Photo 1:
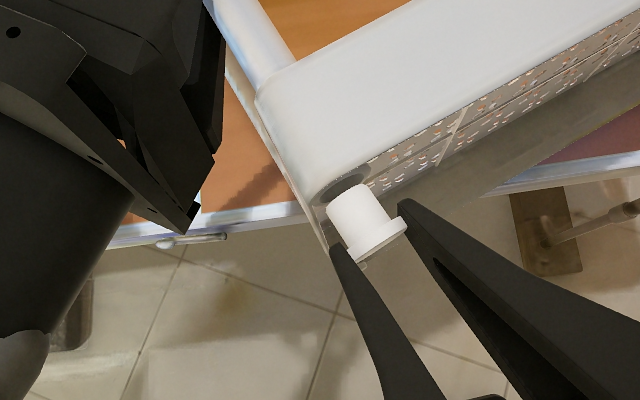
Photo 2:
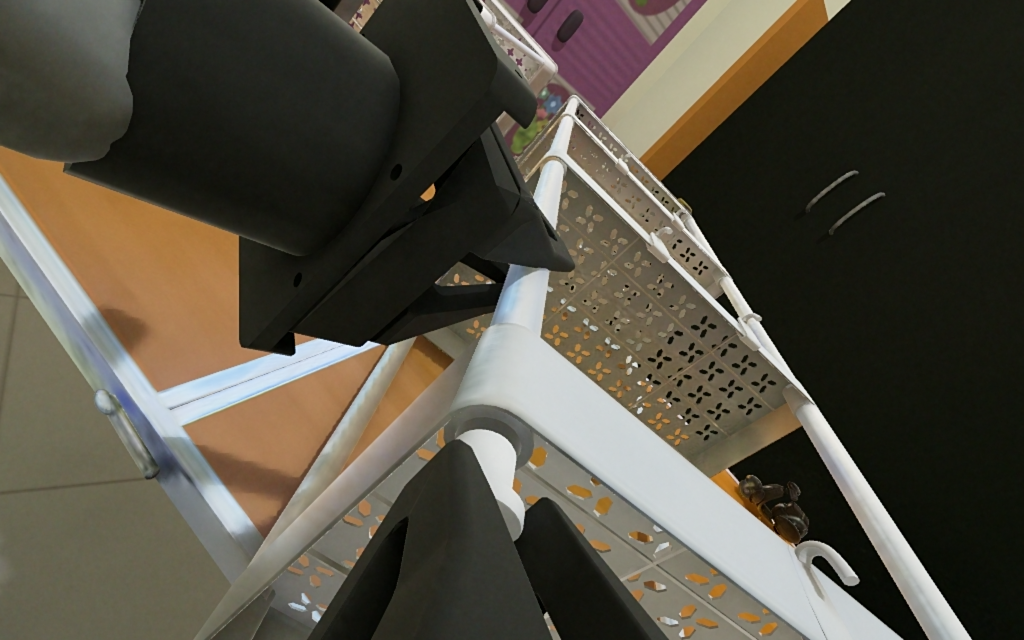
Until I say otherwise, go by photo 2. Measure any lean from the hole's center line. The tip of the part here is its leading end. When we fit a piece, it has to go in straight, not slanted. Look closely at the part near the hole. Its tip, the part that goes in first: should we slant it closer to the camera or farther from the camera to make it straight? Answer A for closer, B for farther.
B
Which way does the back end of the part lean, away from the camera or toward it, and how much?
Away from the camera, 4 degrees.
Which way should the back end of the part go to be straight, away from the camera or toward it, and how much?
Toward the camera, 4 degrees.
